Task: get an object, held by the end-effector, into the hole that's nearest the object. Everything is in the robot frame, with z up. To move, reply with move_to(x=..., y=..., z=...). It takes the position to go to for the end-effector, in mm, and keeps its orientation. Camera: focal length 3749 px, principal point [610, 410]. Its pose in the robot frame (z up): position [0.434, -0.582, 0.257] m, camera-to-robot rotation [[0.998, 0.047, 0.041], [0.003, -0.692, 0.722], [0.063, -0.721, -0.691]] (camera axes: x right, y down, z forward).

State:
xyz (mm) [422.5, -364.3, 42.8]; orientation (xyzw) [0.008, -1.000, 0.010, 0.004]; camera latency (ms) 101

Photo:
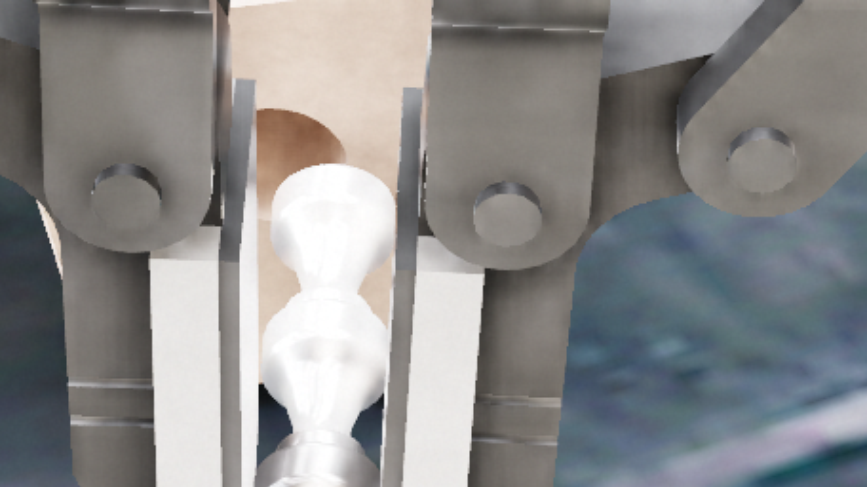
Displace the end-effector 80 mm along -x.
move_to(x=342.5, y=-364.3, z=42.8)
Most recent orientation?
[0.008, -1.000, 0.010, 0.004]
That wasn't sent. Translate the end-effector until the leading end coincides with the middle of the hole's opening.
move_to(x=416.4, y=-351.5, z=36.2)
